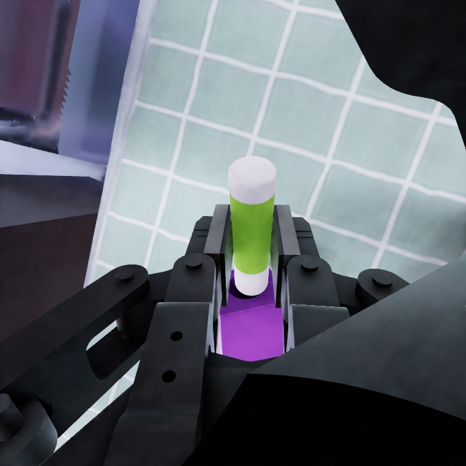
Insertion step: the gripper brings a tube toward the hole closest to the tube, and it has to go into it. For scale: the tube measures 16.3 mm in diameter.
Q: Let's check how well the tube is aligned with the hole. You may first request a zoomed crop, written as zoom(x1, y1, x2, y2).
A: zoom(160, 160, 330, 330)
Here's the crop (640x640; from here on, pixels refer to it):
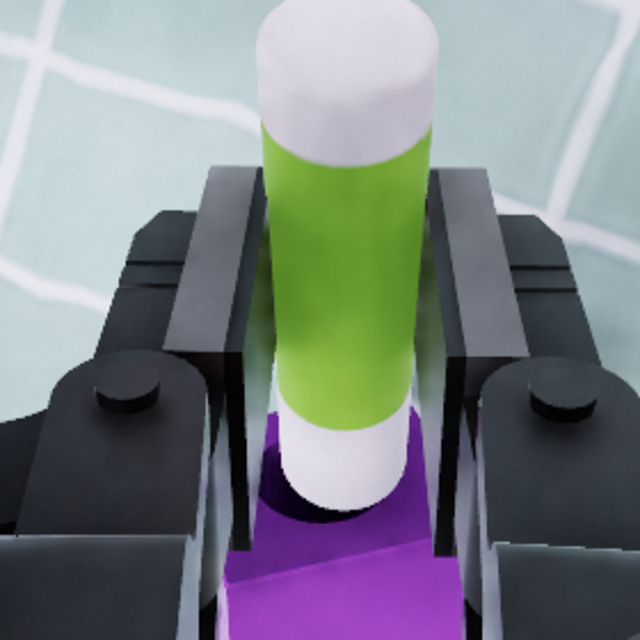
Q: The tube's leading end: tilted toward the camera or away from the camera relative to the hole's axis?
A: away
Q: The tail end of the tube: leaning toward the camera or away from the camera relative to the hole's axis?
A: toward
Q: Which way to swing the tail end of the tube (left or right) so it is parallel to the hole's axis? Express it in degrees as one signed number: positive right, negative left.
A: 0
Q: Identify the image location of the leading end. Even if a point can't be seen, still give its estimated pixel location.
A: [343, 458]
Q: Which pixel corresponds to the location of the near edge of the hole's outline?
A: [319, 523]
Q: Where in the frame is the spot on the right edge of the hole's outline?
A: [389, 476]
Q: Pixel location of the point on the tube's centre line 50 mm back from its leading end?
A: [345, 191]
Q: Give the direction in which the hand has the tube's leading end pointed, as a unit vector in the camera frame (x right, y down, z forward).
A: [0.04, 0.65, 0.75]
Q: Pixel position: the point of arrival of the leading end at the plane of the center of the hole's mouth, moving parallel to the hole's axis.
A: [343, 477]
